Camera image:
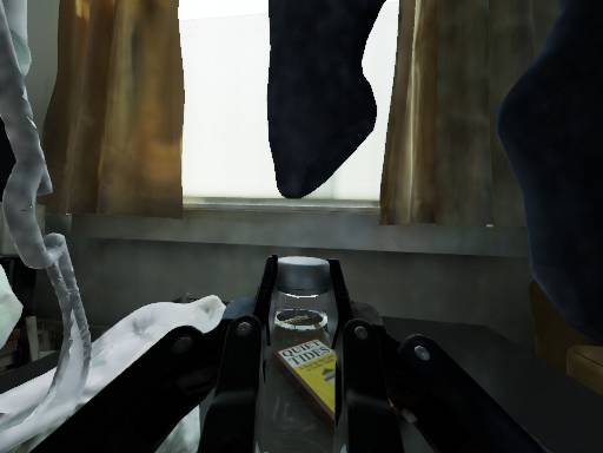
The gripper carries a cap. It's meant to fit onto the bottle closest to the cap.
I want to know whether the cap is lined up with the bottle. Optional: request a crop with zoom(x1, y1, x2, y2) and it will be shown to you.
zoom(250, 230, 370, 350)
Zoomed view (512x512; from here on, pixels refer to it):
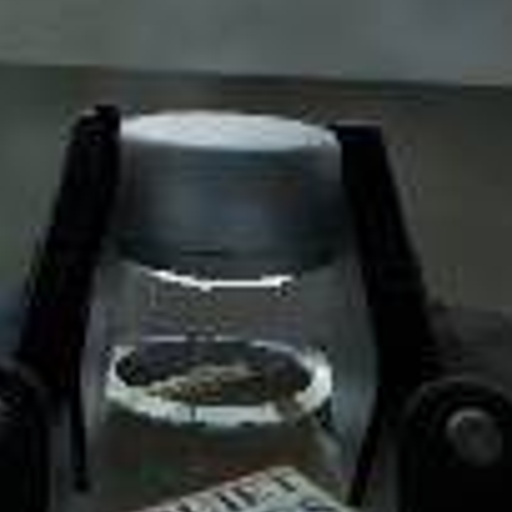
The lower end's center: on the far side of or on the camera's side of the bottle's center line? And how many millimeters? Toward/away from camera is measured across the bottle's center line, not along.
0 mm
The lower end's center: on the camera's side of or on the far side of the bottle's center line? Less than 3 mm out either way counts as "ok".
ok
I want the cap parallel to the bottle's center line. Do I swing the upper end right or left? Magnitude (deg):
0°
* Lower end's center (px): (223, 242)
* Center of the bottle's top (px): (218, 257)
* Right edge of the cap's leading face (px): (339, 248)
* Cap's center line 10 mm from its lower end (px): (227, 161)
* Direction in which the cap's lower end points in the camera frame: [-0.05, 1.00, -0.01]
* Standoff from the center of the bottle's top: 2 mm
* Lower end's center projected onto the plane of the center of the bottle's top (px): (222, 257)
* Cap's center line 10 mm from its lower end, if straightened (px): (227, 161)
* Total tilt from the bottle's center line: 1°
